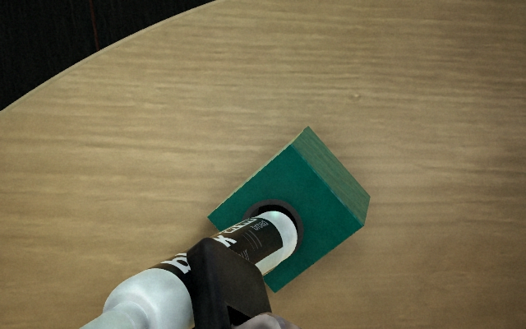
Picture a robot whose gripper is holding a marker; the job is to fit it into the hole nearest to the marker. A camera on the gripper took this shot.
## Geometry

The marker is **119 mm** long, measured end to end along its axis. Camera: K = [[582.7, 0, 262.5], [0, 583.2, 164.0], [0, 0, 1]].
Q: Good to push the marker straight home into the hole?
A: No. Tilt the marker's rear end 6 deg right and 9 deg down in the image, pivoting on its leading end. Move the marker 2.9 mm left and 1.5 mm down in the image. Then push it straight in.
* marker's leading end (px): (272, 235)
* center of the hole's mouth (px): (270, 229)
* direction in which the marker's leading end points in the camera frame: [0.33, -0.07, 0.94]
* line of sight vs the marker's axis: 21 deg
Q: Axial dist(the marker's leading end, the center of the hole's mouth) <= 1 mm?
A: no
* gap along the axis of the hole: 9.8 mm
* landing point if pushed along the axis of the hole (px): (278, 226)
